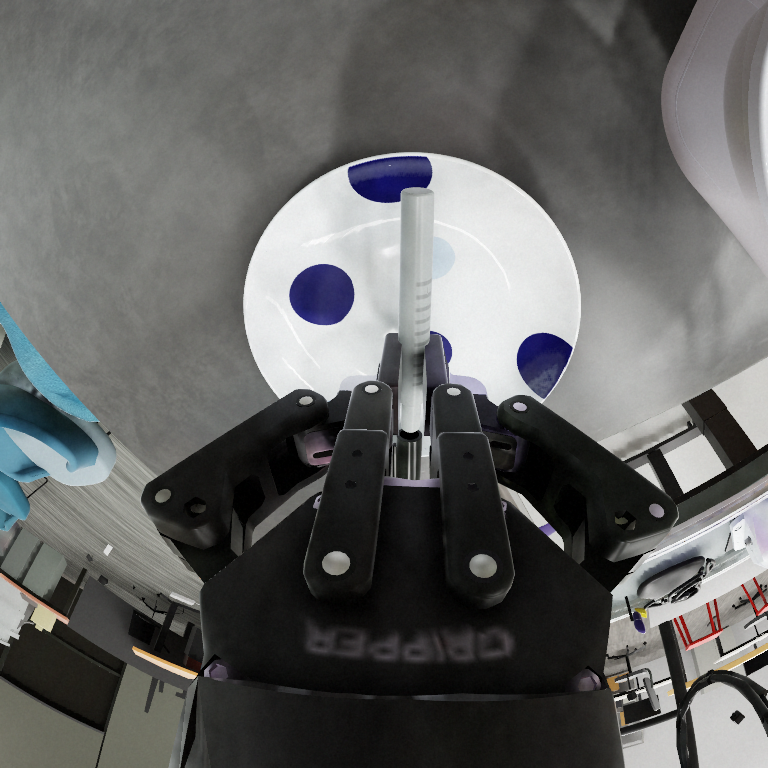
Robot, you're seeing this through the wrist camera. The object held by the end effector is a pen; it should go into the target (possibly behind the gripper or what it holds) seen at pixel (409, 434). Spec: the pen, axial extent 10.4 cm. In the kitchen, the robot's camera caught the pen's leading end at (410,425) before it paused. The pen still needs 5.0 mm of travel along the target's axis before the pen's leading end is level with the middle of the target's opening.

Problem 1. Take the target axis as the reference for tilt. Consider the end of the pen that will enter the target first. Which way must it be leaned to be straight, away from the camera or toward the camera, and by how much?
Toward the camera, 16°
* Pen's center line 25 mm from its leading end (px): (412,385)
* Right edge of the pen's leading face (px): (419,425)
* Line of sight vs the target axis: 56°
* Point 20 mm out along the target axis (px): (410,396)
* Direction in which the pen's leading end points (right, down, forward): [0.02, 0.73, 0.68]
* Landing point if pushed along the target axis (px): (410,434)
